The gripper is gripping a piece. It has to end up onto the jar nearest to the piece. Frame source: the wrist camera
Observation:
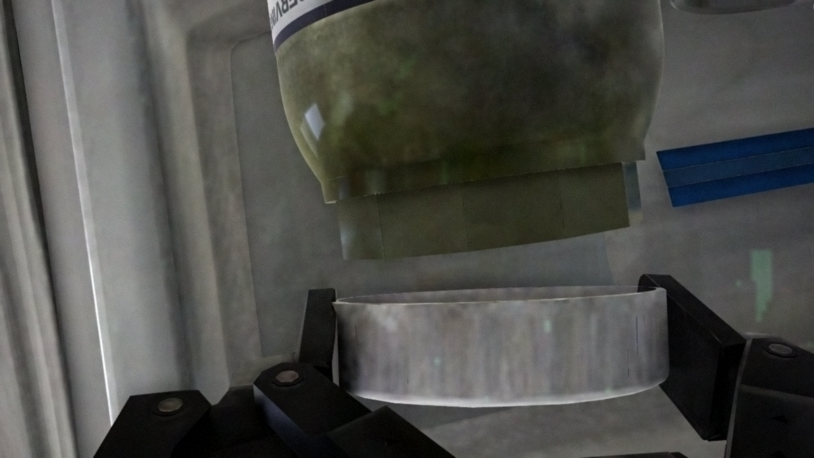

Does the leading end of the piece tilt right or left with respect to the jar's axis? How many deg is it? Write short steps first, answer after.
Leading end at [492, 293]
10 mm back along its center line: [494, 336]
If it were straight, that would be at [498, 335]
The difference has a component of 3.3 px left
At about 4.34 px/mm, that's 3.3 / 4.34 = 0.8 mm
Its tail end leans asin(0.8 / 10) = 5° that way, so its leading end points right
=> Right, 5°
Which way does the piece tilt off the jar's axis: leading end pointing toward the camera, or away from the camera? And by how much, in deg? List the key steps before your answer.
Leading end at [492, 293]
10 mm back along its center line: [494, 336]
If it were straight, that would be at [498, 335]
The difference has a component of 1.1 px toward the camera
At about 0.93 px/mm, that's 1.1 / 0.93 = 1.2 mm
Its tail end leans asin(1.2 / 10) = 7° that way, so its leading end points away from the camera
=> Away, 7°
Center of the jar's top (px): [487, 239]
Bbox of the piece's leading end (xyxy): [331, 285, 665, 302]
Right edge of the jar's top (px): [638, 220]
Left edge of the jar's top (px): [344, 256]
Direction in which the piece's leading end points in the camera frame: [-0.04, -1.00, 0.06]
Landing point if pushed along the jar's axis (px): [486, 239]
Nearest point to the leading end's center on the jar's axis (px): [494, 292]
